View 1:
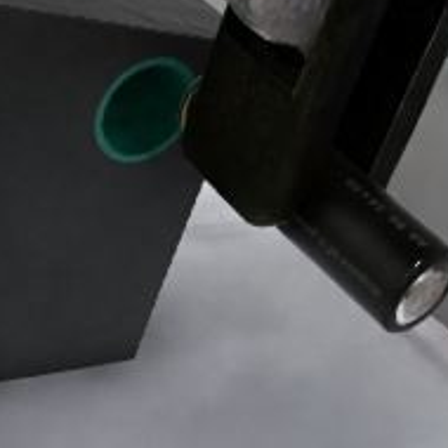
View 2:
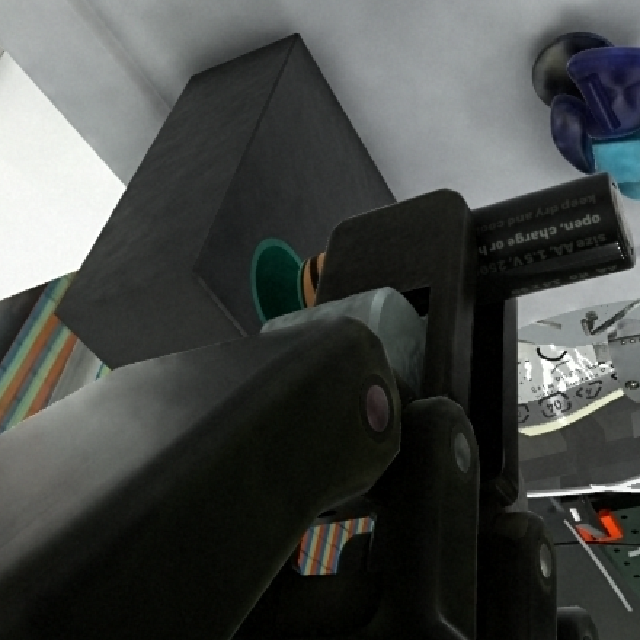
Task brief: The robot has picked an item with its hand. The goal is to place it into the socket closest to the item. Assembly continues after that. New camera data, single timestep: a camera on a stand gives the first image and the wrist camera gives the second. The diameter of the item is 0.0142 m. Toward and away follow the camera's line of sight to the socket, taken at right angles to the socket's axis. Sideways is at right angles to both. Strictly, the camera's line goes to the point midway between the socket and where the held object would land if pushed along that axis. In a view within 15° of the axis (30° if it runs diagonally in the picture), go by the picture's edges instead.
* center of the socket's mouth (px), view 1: [147, 111]
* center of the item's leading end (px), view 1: [208, 98]
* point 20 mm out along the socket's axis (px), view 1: [212, 176]
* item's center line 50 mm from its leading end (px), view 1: [422, 292]
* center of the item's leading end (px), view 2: [311, 302]
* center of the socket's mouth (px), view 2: [284, 294]
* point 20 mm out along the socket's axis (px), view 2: [386, 266]
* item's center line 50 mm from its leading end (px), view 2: [619, 219]
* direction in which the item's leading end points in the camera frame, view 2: [-0.90, 0.25, 0.37]
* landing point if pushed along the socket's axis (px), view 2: [264, 314]
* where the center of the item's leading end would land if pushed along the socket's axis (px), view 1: [179, 71]
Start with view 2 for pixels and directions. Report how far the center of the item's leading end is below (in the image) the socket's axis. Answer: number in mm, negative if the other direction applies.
2.5
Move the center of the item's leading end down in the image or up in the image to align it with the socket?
up
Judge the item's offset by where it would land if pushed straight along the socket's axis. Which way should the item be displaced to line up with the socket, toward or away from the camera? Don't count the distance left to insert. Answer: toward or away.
away
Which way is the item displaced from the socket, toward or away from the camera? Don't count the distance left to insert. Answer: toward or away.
toward
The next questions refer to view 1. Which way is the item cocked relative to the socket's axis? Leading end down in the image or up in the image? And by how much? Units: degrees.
up, 1°
